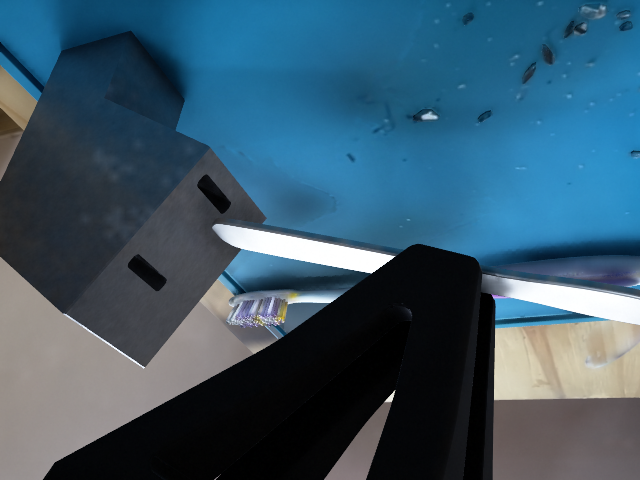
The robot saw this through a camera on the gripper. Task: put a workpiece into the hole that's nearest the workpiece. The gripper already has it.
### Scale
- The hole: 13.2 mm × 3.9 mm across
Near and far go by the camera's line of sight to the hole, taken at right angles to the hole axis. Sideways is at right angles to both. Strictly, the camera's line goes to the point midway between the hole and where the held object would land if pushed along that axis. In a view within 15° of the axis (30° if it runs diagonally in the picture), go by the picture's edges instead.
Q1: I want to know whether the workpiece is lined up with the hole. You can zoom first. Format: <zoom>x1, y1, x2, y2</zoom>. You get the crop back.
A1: <zoom>170, 110, 380, 320</zoom>
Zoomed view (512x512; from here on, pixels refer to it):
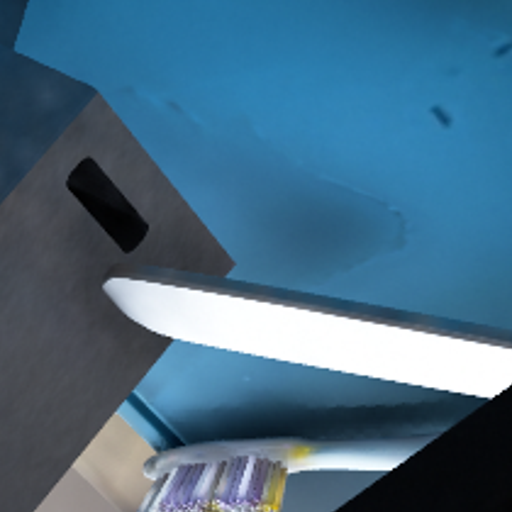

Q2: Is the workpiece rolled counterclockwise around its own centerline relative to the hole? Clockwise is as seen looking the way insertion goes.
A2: No

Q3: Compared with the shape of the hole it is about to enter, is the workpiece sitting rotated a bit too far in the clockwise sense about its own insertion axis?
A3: Yes

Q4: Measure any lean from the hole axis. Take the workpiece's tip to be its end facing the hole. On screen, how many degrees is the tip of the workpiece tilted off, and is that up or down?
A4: 13.9°, down

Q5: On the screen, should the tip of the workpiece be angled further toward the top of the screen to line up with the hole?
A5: Yes

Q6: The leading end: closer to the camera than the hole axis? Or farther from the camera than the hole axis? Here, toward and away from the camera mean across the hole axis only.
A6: Farther

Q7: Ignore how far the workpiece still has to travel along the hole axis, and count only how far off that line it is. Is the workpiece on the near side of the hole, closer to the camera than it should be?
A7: No
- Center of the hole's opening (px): (108, 206)
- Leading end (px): (112, 293)
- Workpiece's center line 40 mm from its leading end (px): (433, 352)
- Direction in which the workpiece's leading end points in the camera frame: [-0.79, -0.14, 0.59]
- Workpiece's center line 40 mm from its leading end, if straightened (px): (392, 455)
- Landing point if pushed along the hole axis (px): (92, 281)
